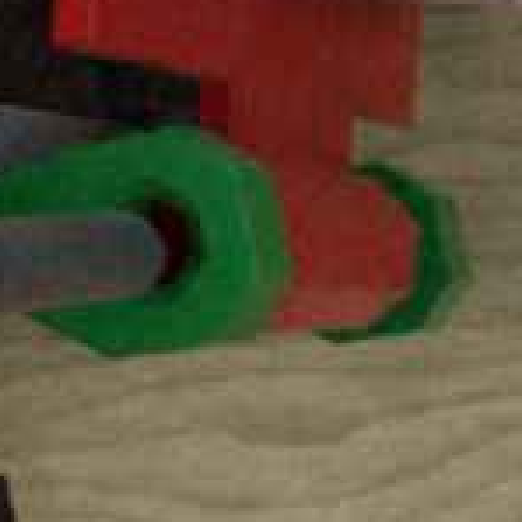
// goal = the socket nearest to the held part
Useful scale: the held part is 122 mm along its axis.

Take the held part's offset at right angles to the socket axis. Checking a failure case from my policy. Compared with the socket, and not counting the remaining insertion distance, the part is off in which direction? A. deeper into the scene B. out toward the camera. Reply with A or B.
B
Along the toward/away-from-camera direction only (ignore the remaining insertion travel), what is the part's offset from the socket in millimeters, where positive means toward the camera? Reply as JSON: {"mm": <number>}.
{"mm": 2}
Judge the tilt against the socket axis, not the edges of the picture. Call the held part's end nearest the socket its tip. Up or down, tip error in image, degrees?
Up 3°
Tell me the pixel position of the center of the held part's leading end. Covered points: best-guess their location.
(151, 250)
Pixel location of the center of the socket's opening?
(141, 242)
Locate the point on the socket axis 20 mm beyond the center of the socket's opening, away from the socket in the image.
(43, 237)
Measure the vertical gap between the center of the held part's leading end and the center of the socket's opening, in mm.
3
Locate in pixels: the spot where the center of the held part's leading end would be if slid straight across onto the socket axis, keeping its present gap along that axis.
(127, 241)
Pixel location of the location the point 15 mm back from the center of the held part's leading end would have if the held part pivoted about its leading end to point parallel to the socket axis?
(79, 247)
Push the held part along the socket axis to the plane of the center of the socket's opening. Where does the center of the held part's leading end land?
(164, 251)
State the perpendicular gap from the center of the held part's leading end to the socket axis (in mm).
2
